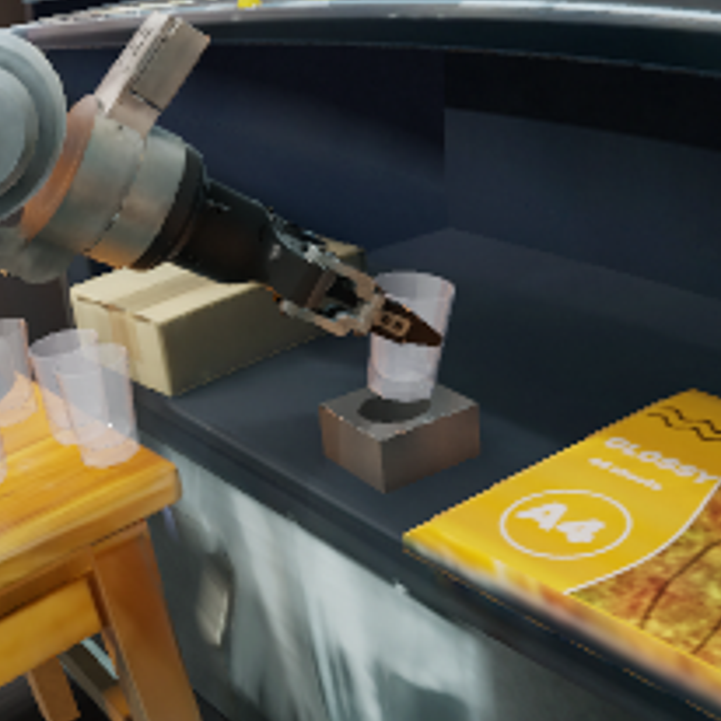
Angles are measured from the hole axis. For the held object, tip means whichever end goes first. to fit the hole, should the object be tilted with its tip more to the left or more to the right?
right
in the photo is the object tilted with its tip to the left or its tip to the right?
left
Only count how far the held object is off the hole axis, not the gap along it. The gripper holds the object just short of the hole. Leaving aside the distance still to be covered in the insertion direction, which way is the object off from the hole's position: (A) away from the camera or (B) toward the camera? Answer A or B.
A
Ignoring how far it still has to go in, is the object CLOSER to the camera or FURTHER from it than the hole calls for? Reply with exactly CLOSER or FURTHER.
FURTHER
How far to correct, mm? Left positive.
5.1 mm
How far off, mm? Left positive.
-5.1 mm
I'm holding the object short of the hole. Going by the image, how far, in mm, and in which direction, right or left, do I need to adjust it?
5.1 mm, left
